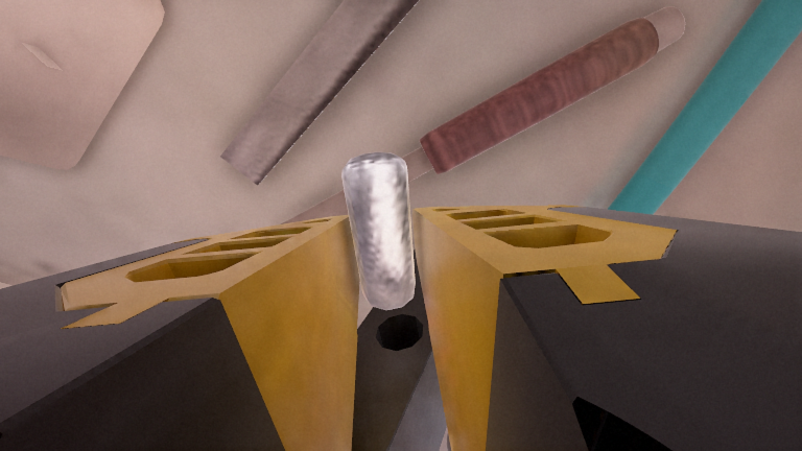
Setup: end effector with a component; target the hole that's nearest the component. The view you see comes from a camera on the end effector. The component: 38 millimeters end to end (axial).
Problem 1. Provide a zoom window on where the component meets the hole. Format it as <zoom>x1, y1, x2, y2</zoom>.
<zoom>170, 51, 570, 451</zoom>
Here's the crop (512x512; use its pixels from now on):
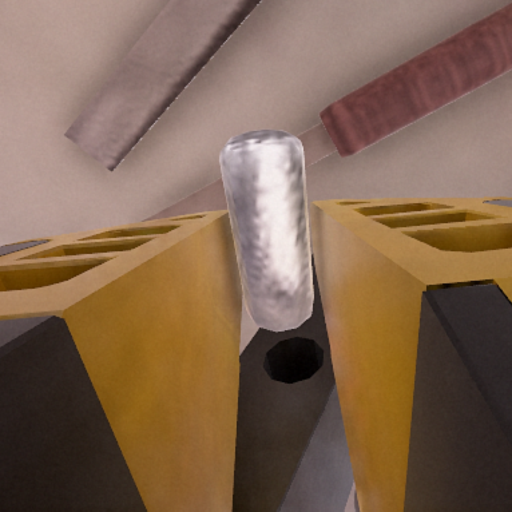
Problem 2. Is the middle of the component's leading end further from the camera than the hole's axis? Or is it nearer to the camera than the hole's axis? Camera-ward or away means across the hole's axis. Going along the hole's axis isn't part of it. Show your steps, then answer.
Leading end at (281,313), hole at (293,358)
Gap along the axis ≈ 18.0 mm
Pushed straight in, it lands at (295,375)
Its miss has a component of 16.7 px nearer to the camera
Scale that way ≈ 3.24 px/mm
Offset = 16.7 / 3.24 = 5.2 mm
Answer: nearer
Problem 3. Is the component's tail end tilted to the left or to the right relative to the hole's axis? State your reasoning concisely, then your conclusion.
Leading end at (281,313)
30 mm back along its center line: (265,181)
If it were straight, that would be at (251,178)
The difference has a component of 12.7 px to the right
At about 5.83 px/mm, that's 12.7 / 5.83 = 2.2 mm
Its tail end leans asin(2.2 / 30) = 4° that way, so its leading end points to the left
Answer: right
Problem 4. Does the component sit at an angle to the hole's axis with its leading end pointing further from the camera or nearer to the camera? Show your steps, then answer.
If it were straight, the component would be seen about 52° from end-on
It's seen about 48° from end-on
Its tail end leans 52 - 48 = 4° nearer to the camera, so its leading end points further from the camera
Answer: further
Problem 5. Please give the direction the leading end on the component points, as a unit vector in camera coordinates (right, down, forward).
[0.08, 0.86, 0.51]
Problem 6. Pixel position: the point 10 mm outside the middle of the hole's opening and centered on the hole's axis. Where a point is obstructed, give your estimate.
(286,326)
